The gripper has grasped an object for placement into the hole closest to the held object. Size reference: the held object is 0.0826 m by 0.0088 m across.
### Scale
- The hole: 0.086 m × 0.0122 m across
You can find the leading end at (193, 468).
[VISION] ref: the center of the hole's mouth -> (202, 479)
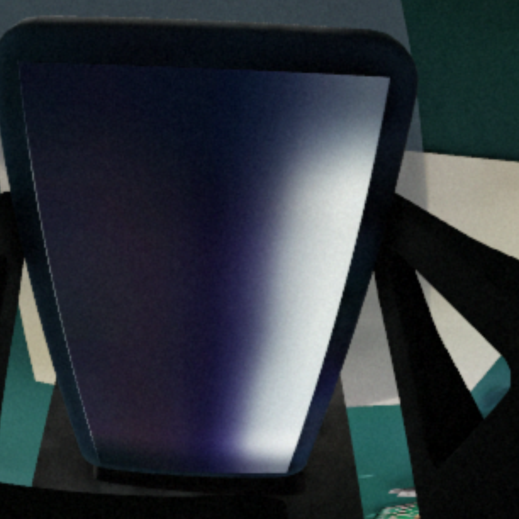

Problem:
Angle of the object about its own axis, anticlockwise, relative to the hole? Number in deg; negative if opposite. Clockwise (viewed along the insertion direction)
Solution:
-1
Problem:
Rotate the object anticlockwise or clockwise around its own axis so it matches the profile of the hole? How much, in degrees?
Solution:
1° anticlockwise
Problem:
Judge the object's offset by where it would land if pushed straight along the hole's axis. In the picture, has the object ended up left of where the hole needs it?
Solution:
Yes
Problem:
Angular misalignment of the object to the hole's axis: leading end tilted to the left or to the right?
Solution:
Right
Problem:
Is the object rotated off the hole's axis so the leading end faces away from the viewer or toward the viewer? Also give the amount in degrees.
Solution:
1° toward
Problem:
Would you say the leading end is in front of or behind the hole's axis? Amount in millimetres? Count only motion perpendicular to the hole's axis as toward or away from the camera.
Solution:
1.7 mm in front
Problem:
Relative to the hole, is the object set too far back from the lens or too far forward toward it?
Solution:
Too far forward toward the lens, 1.7 mm.
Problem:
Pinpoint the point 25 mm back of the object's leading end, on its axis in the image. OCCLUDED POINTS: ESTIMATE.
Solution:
(193, 440)
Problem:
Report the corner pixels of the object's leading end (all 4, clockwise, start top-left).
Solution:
(100, 451), (288, 460), (289, 478), (97, 469)
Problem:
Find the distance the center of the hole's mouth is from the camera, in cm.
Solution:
22.7 cm
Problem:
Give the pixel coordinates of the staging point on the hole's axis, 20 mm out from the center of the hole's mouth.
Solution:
(210, 462)
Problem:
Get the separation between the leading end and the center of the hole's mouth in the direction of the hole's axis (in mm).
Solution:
12.1
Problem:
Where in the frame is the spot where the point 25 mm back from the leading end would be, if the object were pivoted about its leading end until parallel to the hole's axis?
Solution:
(203, 444)
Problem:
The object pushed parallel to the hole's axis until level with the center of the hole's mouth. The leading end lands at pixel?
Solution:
(189, 478)
